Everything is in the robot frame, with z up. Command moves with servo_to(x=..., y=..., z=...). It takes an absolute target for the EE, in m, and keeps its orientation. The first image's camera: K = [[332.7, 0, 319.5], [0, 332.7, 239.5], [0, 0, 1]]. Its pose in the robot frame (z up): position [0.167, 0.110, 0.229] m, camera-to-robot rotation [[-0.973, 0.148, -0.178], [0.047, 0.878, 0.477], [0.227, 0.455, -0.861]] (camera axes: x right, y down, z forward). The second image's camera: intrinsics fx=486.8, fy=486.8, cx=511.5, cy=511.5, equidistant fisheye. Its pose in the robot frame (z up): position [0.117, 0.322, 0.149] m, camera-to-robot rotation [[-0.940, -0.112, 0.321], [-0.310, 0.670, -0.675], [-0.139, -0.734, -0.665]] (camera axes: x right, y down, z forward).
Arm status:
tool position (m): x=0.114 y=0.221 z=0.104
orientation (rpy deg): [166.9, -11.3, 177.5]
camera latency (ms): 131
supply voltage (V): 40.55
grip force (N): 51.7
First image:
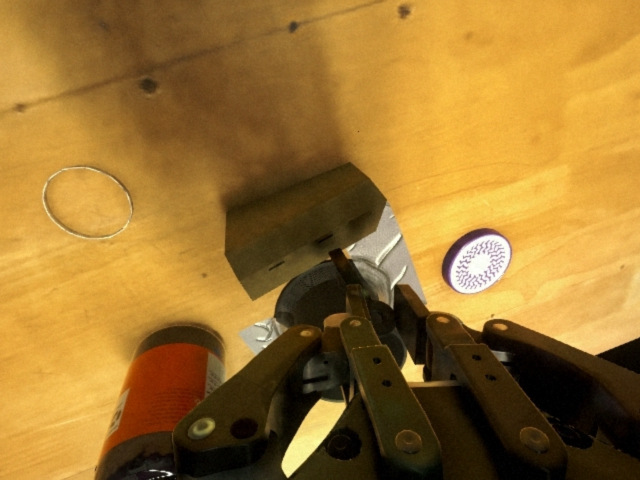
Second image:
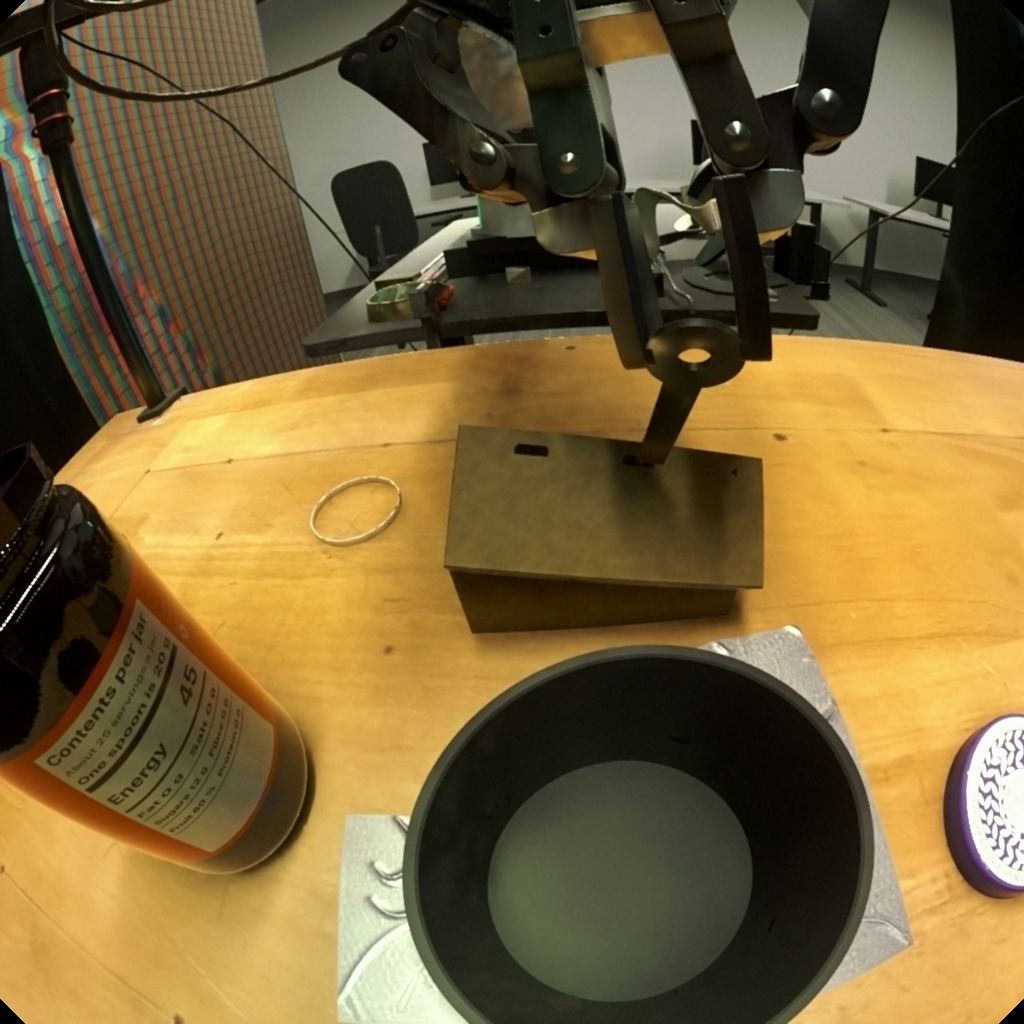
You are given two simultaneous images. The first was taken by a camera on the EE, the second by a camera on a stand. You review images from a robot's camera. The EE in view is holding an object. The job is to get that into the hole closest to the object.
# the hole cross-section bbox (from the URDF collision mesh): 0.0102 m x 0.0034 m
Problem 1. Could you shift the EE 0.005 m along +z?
servo_to(x=0.114, y=0.221, z=0.109)
